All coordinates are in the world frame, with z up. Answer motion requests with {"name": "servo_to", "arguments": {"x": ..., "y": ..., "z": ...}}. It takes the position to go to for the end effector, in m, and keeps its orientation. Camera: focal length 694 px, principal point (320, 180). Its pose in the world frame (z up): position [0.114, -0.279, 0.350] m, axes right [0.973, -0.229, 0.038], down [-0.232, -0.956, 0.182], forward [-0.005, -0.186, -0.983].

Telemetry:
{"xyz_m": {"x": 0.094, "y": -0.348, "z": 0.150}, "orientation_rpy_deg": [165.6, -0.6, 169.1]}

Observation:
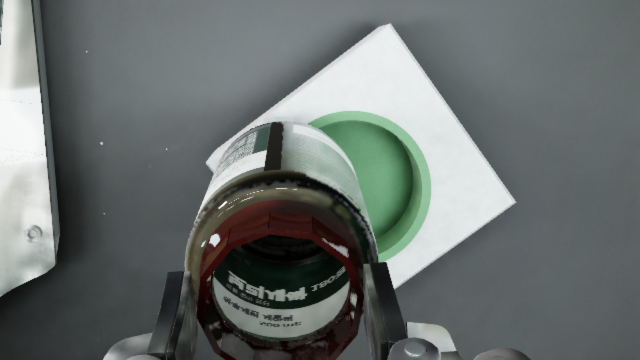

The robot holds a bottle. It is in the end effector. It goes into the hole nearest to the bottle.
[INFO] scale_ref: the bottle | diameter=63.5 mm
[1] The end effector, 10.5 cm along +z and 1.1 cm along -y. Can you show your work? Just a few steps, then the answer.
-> Now at {"x": 0.094, "y": -0.348, "z": 0.150}
Move by {"x": 0.000, "y": -0.011, "z": 0.105}
x: 0.094 + 0.000 = 0.094
y: -0.348 - 0.011 = -0.359
z: 0.150 + 0.105 = 0.255
Final answer: {"name": "servo_to", "arguments": {"x": 0.094, "y": -0.359, "z": 0.255}}
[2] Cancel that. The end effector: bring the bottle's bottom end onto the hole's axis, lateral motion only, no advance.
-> {"name": "servo_to", "arguments": {"x": 0.122, "y": -0.357, "z": 0.150}}
